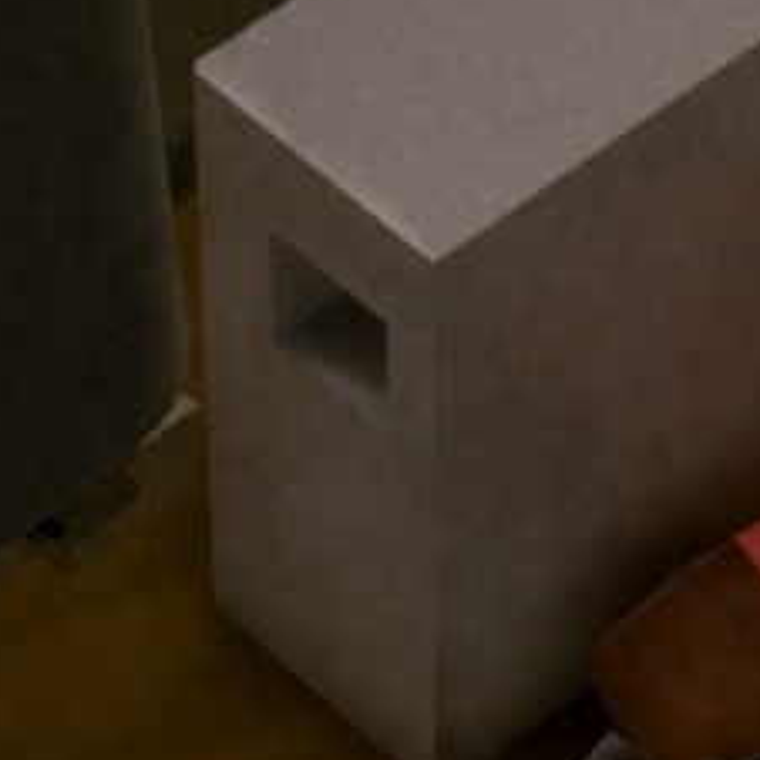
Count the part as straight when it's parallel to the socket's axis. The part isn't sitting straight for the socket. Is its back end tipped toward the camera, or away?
Toward
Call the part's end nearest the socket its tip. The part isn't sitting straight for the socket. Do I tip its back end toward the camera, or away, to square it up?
Away
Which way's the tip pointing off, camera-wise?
Away from the camera.
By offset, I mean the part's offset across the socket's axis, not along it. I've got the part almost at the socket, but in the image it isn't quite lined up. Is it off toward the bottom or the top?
top
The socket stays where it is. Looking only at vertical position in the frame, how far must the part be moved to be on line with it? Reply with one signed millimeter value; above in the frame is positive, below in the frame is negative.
-2 mm
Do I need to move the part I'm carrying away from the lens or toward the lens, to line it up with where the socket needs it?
I need to move it away from the lens.
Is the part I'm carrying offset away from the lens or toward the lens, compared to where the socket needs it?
It's offset toward the lens.
